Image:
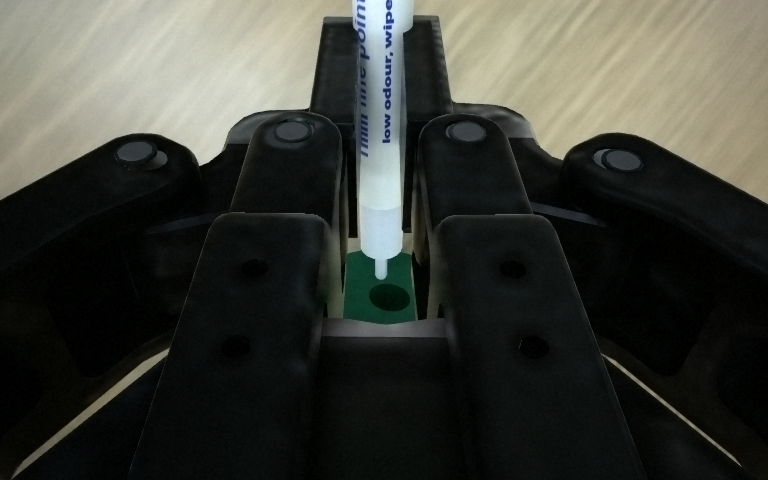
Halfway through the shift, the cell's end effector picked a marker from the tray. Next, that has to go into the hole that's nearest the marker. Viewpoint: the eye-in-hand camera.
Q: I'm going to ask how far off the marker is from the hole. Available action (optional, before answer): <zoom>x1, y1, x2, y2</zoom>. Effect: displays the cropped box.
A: <zoom>280, 130, 490, 340</zoom>
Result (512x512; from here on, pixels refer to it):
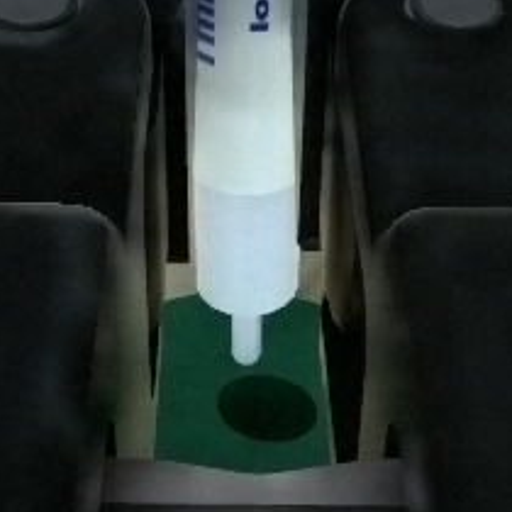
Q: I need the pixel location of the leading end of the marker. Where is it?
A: (246, 361)
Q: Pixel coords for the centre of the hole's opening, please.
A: (267, 407)
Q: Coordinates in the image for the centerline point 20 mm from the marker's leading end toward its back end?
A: (247, 202)
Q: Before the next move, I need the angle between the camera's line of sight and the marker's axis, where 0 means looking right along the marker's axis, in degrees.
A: 46
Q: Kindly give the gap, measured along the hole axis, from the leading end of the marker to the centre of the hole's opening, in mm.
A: 4
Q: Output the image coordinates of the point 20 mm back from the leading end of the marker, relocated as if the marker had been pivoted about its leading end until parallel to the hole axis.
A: (275, 194)
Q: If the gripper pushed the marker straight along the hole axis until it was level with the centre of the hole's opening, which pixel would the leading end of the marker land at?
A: (241, 394)
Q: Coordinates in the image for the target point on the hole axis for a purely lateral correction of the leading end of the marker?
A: (273, 374)
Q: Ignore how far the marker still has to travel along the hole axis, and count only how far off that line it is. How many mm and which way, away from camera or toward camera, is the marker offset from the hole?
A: 1 mm away from the camera.
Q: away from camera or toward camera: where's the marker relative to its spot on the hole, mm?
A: away from camera, 1 mm
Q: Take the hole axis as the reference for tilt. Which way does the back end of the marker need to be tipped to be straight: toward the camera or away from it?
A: The back end needs to be tipped away from the camera.
